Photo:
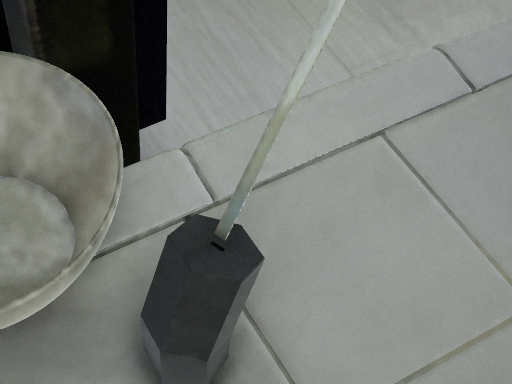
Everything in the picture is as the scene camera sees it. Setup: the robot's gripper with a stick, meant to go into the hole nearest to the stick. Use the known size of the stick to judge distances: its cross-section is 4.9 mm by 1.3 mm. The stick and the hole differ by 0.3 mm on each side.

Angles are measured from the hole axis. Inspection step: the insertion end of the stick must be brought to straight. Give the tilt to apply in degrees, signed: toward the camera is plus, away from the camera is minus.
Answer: -4°
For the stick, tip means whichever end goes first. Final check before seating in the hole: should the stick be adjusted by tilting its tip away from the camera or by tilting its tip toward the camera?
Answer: It should be adjusted by tilting its tip 4° away from the camera.
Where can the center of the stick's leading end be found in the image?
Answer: (220, 236)
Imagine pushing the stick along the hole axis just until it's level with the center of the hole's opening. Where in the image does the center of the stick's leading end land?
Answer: (217, 242)
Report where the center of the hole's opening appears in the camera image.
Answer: (217, 246)
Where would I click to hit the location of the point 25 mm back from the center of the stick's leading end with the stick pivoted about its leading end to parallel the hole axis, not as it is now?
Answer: (241, 181)
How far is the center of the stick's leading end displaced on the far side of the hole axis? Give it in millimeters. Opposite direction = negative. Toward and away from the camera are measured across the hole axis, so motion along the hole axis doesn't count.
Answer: +1.8
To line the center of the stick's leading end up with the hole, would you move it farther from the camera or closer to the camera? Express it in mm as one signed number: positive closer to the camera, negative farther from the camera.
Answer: +1.8
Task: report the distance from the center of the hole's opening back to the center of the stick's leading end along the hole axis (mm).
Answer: 3.3
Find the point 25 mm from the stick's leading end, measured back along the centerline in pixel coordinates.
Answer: (247, 181)
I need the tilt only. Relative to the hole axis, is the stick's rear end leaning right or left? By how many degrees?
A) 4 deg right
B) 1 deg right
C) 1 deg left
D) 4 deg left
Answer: A
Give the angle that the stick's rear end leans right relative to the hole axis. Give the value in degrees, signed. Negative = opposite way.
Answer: +4
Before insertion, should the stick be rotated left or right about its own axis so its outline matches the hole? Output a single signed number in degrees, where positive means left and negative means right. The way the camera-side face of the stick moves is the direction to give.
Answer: -2
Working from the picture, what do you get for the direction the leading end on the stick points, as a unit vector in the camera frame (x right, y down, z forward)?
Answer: [-0.39, 0.77, 0.50]
